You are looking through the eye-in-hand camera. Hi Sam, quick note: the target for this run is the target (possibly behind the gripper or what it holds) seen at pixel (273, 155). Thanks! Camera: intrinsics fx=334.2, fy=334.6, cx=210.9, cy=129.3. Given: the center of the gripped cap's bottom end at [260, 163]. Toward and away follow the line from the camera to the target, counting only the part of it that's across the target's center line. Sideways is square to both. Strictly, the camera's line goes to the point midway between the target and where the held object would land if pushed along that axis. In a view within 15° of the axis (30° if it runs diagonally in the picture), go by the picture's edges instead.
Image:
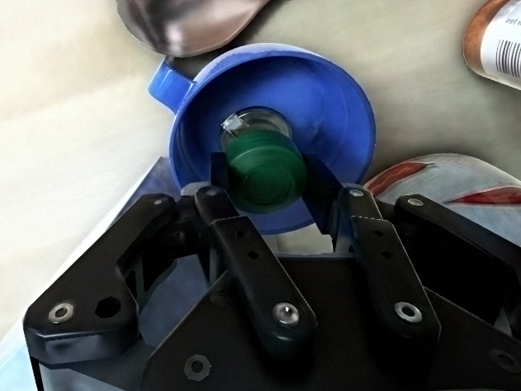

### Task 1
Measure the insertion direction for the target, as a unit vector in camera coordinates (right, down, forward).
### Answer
[-0.04, -0.42, 0.91]

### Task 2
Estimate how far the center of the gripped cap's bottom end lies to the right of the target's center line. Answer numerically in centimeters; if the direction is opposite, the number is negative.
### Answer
-0.77

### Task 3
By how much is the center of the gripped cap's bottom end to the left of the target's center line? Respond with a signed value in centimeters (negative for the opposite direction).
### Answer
0.77

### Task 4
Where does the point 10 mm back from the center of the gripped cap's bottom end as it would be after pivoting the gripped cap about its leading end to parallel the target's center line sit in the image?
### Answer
[263, 173]

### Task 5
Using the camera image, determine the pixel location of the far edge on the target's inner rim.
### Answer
[299, 226]

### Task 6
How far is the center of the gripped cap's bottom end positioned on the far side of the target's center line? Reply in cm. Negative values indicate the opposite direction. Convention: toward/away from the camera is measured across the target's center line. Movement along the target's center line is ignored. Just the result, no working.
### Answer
0.01

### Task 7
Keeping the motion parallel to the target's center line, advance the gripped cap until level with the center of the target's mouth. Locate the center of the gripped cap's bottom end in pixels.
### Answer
[259, 160]

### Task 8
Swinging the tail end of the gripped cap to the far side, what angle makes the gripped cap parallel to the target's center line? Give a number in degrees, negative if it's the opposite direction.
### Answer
-4

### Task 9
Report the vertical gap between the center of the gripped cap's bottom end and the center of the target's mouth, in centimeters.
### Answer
0.28
